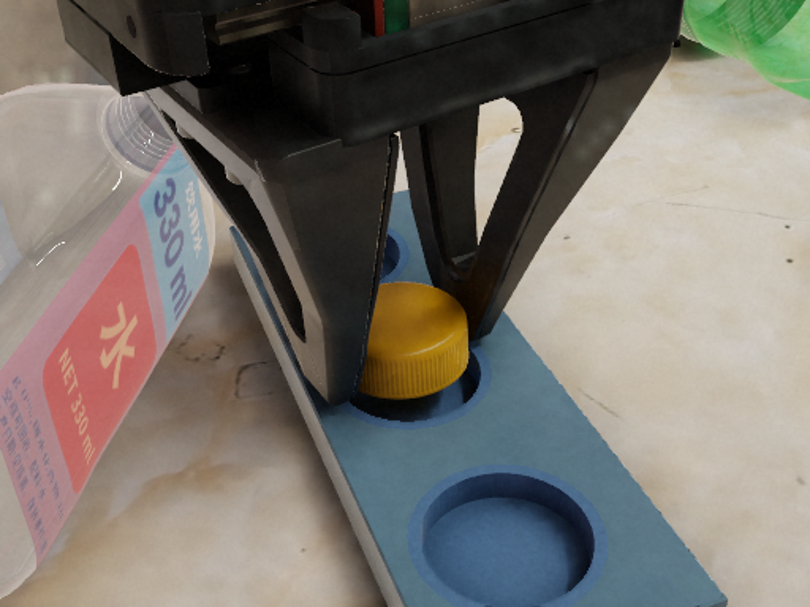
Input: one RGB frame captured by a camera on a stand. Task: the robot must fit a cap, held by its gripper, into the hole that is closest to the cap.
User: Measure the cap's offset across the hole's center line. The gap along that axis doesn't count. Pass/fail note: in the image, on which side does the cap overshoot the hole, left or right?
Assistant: Left

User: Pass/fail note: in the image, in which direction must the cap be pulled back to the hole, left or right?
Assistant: Right

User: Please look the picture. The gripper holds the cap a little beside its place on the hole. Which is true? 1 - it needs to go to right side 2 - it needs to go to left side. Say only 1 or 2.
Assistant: 1

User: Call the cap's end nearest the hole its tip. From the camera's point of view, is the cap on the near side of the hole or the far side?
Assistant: The far side.

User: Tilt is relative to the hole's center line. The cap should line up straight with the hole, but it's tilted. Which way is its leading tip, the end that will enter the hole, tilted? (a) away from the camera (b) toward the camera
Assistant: b
